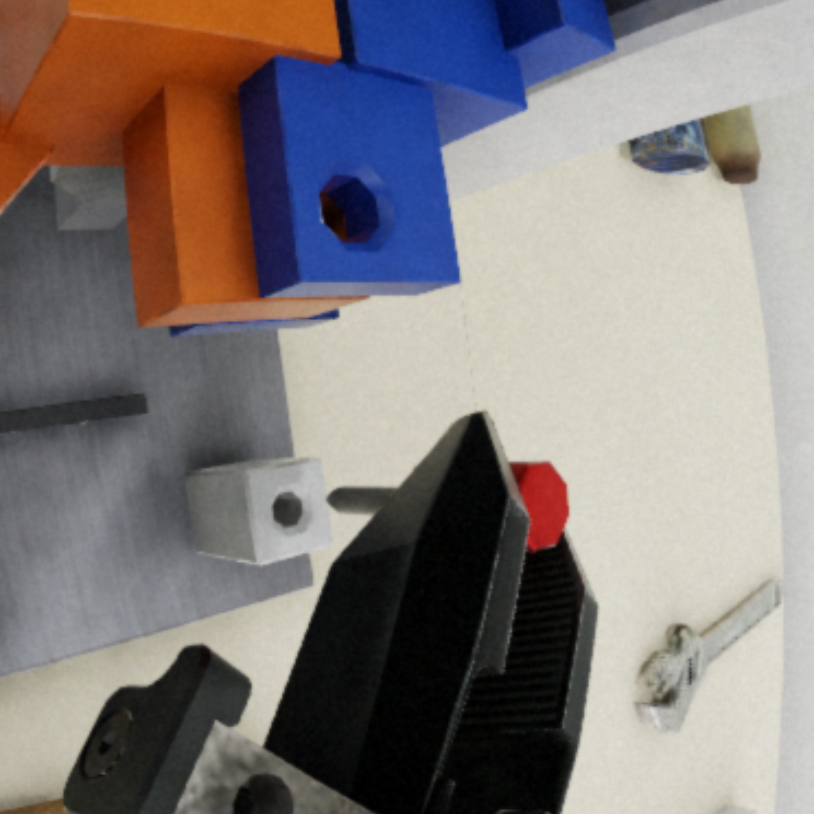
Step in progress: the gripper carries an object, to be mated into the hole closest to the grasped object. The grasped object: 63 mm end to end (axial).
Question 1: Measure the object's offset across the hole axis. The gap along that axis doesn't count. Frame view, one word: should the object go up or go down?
down

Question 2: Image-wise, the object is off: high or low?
High

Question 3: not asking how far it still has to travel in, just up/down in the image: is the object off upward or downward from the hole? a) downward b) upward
b
